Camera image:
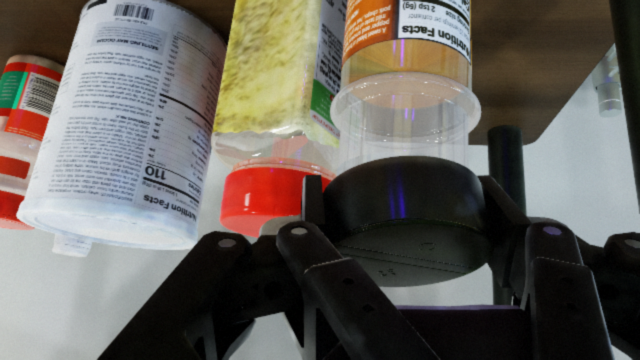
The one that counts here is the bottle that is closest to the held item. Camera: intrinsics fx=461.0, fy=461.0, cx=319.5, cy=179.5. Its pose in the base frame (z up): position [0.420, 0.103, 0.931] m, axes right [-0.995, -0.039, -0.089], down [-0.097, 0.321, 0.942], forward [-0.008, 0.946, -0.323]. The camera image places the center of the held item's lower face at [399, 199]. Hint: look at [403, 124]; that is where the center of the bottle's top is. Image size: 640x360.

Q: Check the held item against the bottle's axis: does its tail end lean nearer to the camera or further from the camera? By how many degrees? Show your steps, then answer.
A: If it were straight, the held item would be seen about 73° from end-on
It's seen about 61° from end-on
Its tail end leans 73 - 61 = 12° nearer to the camera, so its leading end points further from the camera
So: nearer, 12°
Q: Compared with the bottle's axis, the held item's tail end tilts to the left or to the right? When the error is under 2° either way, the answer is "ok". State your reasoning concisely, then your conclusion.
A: Leading end at [399, 199]
20 mm back along its center line: [405, 253]
If it were straight, that would be at [397, 256]
The difference has a component of 7.3 px to the right
At about 3.07 px/mm, that's 7.3 / 3.07 = 2.4 mm
Its tail end leans asin(2.4 / 20) = 7° that way, so its leading end points to the left
So: right
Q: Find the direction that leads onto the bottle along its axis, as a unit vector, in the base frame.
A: [0.00, 0.00, -1.00]
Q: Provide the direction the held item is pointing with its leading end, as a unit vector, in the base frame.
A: [0.08, 0.22, -0.97]
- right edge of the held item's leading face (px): [480, 194]
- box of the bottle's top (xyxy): [334, 87, 477, 151]
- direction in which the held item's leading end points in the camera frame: [0.00, -0.85, 0.52]
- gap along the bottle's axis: 29.0 mm
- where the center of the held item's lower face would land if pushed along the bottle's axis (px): [402, 124]
